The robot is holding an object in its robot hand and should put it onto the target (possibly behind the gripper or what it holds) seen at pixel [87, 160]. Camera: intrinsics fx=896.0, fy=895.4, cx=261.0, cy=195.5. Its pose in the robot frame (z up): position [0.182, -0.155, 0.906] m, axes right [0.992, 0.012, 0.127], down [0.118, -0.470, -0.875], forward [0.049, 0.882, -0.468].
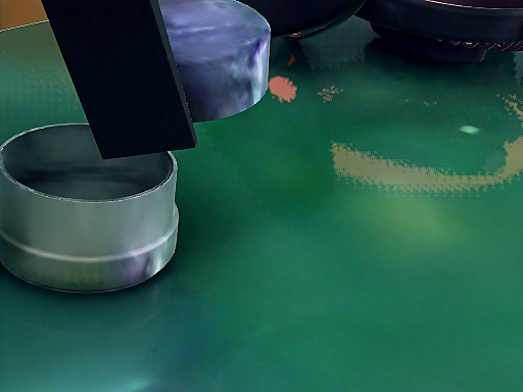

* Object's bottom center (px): (175, 79)
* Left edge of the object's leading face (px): (82, 79)
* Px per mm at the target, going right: 3.1
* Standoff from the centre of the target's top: 22.4 mm
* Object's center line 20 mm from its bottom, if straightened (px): (180, 22)

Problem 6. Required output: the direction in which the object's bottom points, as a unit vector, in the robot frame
[0.08, 0.09, -0.99]

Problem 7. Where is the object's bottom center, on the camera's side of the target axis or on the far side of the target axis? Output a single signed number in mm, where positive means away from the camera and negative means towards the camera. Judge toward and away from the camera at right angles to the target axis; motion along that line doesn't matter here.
20.5

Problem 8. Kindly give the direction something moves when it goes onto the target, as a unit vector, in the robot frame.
[0.00, 0.00, -1.00]

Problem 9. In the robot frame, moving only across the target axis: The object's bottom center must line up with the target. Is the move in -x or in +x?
-x

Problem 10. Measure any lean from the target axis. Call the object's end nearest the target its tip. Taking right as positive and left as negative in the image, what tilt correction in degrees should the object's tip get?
-5°

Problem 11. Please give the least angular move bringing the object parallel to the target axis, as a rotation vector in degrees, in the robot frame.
[-5, 4, 0]

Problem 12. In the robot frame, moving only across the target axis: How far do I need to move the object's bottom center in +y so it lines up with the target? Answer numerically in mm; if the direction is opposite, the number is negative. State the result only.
-23.3

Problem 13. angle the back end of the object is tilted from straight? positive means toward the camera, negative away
+4°
